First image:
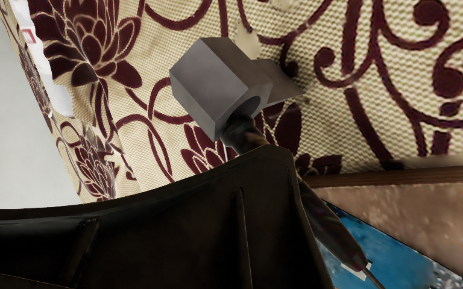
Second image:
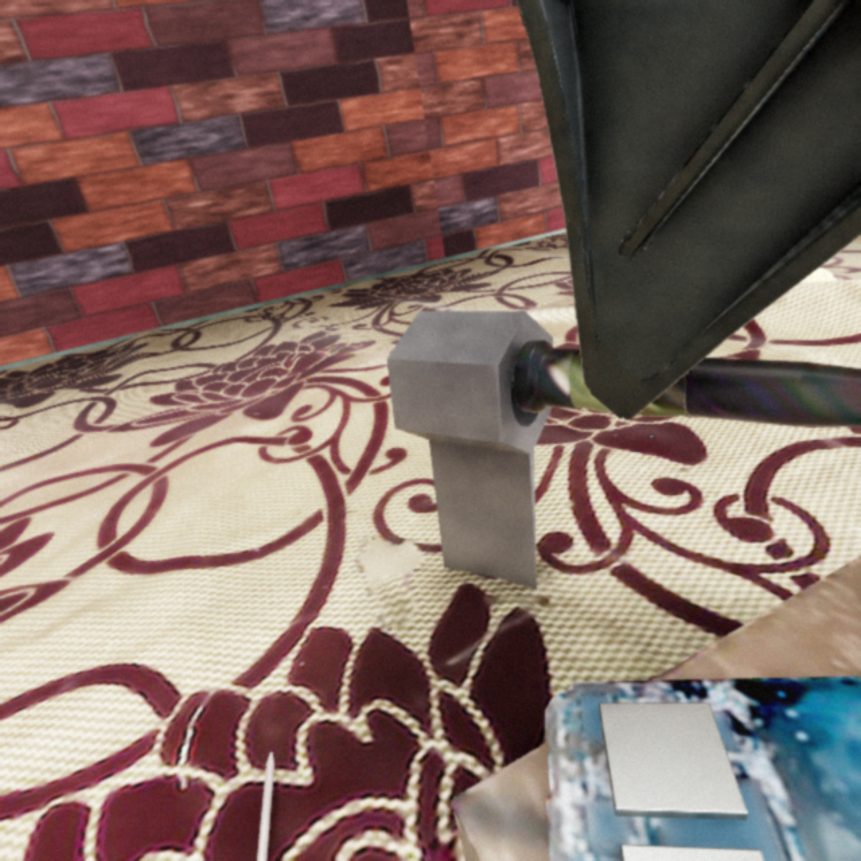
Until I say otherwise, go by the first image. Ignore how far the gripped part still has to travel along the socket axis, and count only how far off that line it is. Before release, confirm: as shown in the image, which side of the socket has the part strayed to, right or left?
Left

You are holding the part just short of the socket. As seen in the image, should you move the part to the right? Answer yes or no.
Yes
